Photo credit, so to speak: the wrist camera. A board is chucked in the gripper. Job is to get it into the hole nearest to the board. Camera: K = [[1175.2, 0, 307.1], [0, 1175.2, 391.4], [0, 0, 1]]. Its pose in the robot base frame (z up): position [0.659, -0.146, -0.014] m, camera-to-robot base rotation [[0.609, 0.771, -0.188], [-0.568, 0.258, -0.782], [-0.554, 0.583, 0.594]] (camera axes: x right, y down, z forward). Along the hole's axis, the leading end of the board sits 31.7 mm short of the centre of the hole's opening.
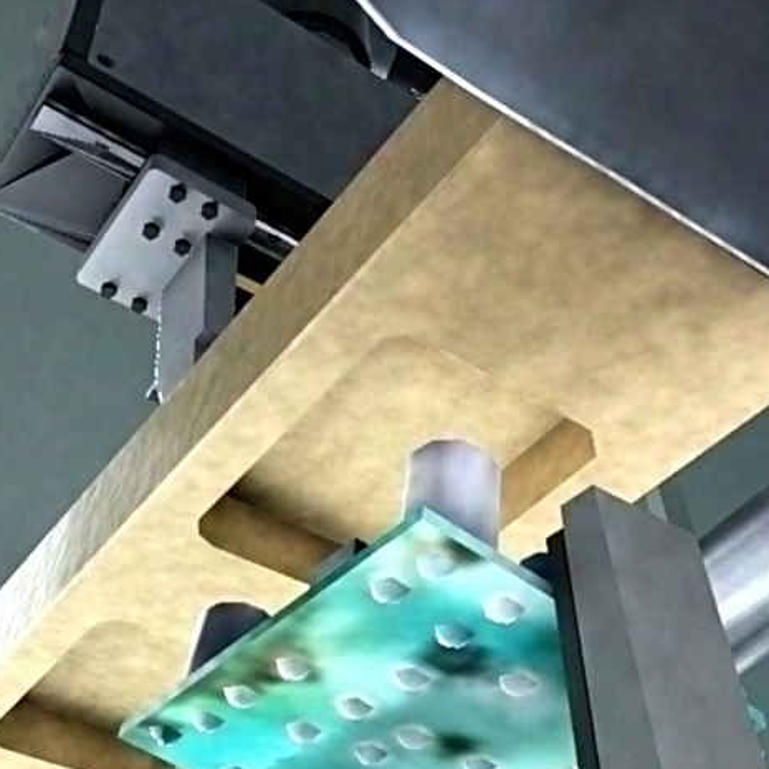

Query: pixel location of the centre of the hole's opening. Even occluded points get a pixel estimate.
(390, 491)
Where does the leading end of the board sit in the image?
(423, 602)
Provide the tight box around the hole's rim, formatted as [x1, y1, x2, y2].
[183, 322, 618, 619]
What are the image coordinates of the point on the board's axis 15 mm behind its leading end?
(413, 720)
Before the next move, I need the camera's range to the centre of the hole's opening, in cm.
16.9 cm
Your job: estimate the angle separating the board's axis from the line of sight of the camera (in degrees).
54 deg
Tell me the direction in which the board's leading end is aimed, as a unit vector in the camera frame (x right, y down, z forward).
[0.14, -0.69, 0.71]
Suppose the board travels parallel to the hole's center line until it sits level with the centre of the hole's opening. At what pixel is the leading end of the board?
(409, 401)
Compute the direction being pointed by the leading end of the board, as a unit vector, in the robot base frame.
[-0.58, -0.81, -0.05]
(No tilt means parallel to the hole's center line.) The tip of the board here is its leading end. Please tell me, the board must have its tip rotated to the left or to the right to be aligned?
To the left.
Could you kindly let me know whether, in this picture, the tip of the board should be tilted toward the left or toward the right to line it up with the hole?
The tip should be tilted toward the left.
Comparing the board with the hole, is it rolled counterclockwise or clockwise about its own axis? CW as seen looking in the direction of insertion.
Clockwise
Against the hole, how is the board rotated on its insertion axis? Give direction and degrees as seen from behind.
Clockwise 2°
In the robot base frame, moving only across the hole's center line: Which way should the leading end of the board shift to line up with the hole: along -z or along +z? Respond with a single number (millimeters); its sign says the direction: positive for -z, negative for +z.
-16.1
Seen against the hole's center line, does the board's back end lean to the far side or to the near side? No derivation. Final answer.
Near side
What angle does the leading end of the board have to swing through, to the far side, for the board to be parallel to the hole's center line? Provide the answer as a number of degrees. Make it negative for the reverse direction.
-2
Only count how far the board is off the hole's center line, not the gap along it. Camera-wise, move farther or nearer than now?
Farther
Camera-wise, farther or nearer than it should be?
Nearer
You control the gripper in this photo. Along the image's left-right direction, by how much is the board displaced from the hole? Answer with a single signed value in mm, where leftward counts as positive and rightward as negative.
-3.2 mm
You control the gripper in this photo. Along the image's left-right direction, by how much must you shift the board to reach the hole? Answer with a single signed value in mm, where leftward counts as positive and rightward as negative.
+3.2 mm
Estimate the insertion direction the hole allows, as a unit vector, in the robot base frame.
[-0.67, -0.74, 0.00]
